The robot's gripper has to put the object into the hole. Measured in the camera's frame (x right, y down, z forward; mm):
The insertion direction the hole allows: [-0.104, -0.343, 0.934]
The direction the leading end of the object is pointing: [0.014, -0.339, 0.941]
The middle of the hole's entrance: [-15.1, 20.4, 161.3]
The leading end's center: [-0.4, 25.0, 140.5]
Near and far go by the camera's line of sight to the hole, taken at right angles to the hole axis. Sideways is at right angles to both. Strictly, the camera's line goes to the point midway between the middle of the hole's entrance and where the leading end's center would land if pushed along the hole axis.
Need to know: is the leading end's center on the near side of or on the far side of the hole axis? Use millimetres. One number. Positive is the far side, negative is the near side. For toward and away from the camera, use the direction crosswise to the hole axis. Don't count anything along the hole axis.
-1.8
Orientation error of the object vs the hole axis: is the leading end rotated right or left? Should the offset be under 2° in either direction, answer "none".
Right
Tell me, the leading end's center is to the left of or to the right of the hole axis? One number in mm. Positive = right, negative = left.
+12.6
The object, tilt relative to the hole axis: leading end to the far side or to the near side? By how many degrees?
Far side, 1°
